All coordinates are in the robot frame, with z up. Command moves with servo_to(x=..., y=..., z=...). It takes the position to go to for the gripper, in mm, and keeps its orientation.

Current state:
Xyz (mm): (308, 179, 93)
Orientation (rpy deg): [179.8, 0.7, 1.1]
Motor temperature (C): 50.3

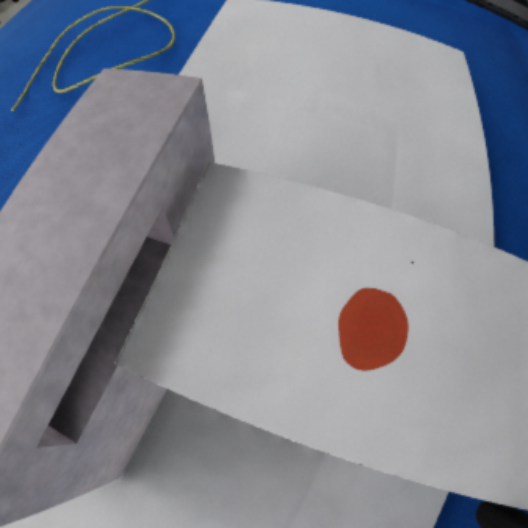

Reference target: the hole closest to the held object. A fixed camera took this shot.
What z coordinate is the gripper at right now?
93 mm
